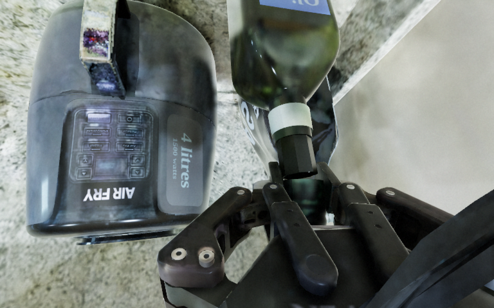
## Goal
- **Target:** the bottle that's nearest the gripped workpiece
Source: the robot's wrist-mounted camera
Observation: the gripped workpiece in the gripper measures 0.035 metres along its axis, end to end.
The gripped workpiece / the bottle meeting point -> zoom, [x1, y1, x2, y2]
[250, 130, 350, 230]
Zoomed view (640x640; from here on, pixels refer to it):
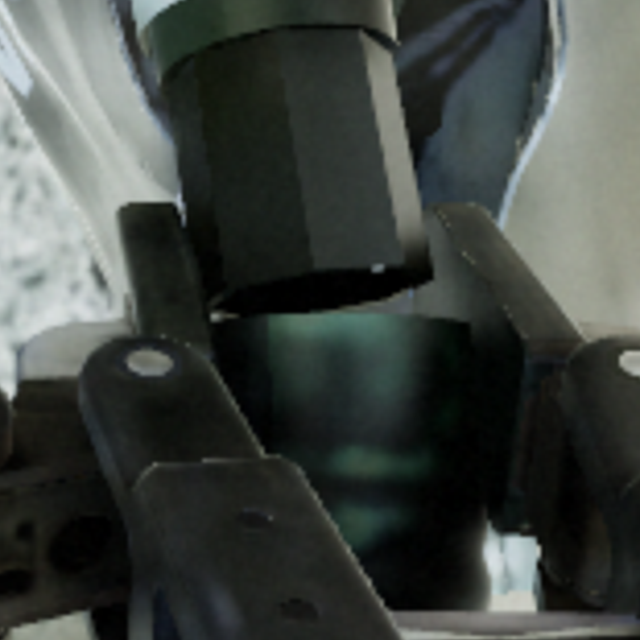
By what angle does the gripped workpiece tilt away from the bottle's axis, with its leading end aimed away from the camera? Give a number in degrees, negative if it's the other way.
-3
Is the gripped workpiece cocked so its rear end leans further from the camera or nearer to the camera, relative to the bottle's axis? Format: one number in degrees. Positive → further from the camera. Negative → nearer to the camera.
3
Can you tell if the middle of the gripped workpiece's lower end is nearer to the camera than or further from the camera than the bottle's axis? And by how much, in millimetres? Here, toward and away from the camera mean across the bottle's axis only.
Hard to tell from this view: somewhere between 6.0 mm nearer and 4.0 mm further. A closer look or another angle would help.
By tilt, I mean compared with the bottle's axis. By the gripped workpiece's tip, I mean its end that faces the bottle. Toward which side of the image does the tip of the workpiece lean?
Right
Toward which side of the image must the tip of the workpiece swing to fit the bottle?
Left
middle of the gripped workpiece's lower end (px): [322, 330]
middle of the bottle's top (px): [313, 294]
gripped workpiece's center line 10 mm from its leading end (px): [326, 424]
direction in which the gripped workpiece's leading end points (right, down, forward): [0.01, -0.97, 0.24]
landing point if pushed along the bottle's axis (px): [316, 293]
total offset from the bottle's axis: 0.5 mm
